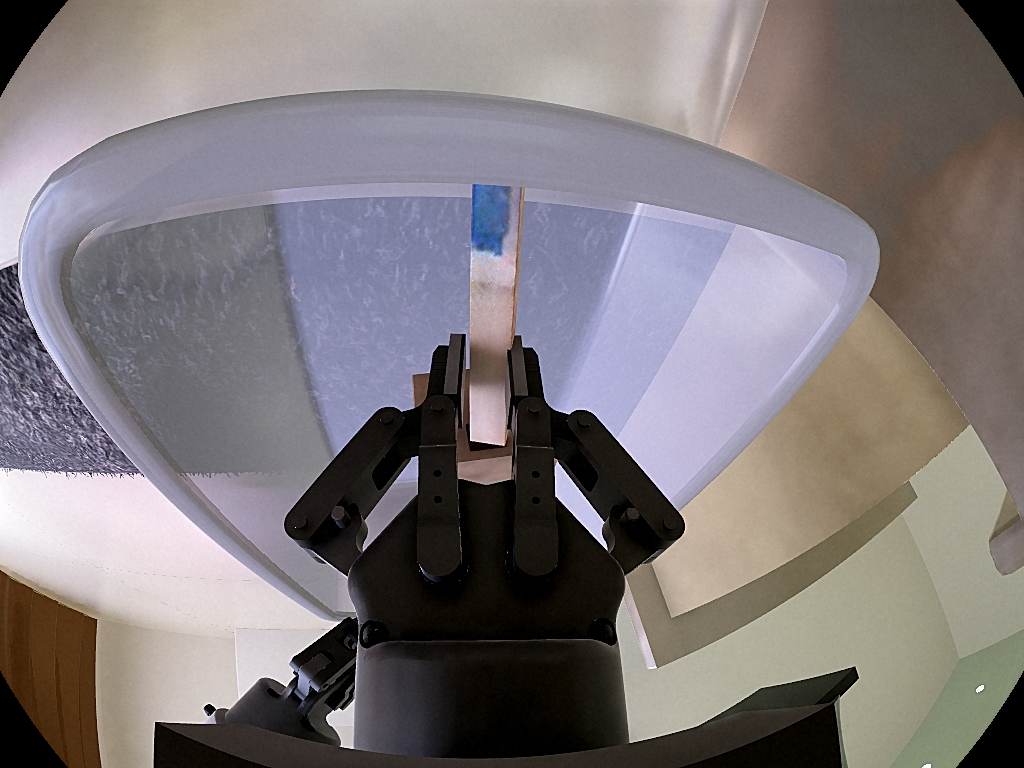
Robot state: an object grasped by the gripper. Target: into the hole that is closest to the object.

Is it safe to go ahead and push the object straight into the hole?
No. Swing the object's rear end 15 degrees toward the viewer, pivoting on its leading end. Roll it 21 degrees anticlockwise, as seen from its rear end. Shift the object 2.9 mm away from the viewer. Then guide it straight in.
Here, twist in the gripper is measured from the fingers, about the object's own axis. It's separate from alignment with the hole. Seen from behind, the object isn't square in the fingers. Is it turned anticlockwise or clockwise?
clockwise
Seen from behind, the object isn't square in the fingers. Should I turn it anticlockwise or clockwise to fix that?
anticlockwise
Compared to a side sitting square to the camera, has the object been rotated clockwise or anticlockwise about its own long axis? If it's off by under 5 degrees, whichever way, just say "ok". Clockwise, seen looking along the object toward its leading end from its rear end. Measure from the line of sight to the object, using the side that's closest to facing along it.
Clockwise
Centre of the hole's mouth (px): [489, 434]
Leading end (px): [489, 436]
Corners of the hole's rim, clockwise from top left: [465, 423], [508, 418], [515, 445], [469, 451]
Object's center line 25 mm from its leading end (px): [490, 396]
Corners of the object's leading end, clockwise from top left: [474, 426], [508, 431], [505, 446], [469, 441]
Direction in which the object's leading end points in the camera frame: [-0.06, 0.83, 0.56]
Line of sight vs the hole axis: 34 degrees
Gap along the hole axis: 2.9 mm
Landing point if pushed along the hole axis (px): [489, 439]
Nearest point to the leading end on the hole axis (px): [489, 431]
